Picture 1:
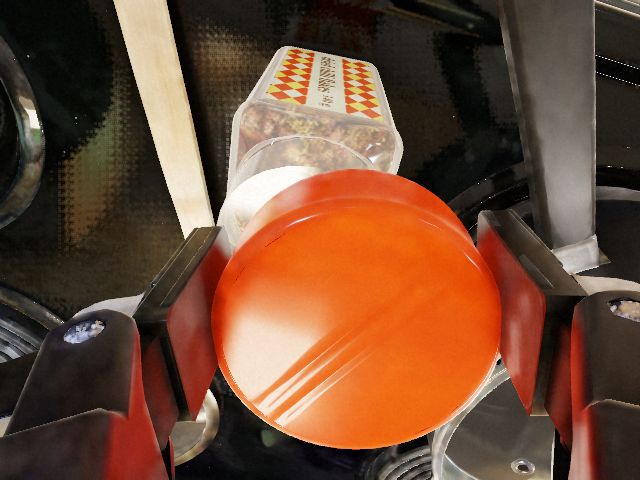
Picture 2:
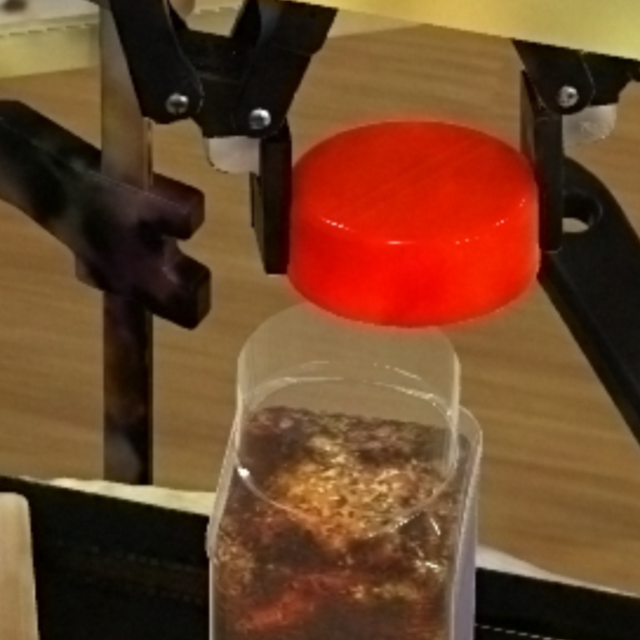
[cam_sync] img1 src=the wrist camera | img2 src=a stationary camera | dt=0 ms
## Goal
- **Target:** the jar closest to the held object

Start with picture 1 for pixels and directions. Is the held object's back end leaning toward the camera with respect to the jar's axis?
Yes

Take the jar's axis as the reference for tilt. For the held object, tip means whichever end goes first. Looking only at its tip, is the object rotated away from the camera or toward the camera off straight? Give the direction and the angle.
Away from the camera, 11°

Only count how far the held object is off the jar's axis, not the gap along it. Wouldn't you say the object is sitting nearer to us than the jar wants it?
Yes

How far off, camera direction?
7.0 mm too close to the camera.
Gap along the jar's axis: 27.8 mm
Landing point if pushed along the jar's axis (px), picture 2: [408, 352]
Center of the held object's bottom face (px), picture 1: [352, 289]
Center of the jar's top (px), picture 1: [301, 246]
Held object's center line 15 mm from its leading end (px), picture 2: [411, 204]
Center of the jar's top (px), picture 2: [348, 372]
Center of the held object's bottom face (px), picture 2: [411, 262]
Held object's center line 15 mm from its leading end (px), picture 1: [353, 323]
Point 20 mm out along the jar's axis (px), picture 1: [297, 289]
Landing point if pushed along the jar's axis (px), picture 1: [349, 227]
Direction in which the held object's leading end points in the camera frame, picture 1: [0.05, -0.36, 0.93]
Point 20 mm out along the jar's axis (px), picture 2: [351, 307]
